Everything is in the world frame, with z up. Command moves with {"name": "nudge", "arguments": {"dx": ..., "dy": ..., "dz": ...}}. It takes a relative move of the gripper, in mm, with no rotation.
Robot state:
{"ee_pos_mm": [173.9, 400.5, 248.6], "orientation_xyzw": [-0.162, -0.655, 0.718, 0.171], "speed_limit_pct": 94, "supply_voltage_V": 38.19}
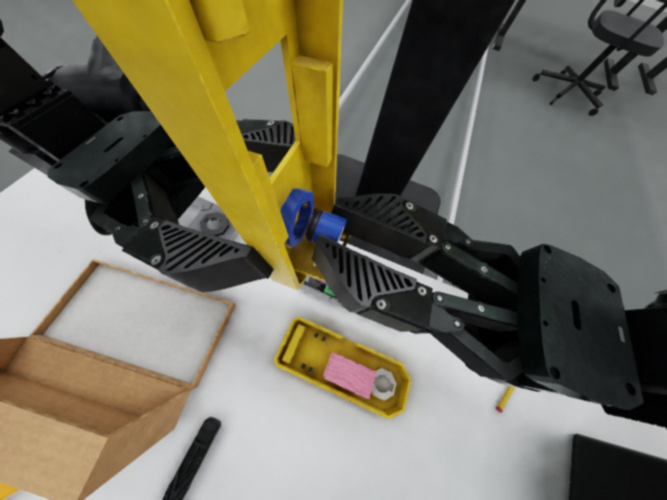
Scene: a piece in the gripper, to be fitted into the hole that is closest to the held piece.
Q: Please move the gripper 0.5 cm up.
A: {"name": "nudge", "arguments": {"dx": 0.0, "dy": 0.0, "dz": 5.0}}
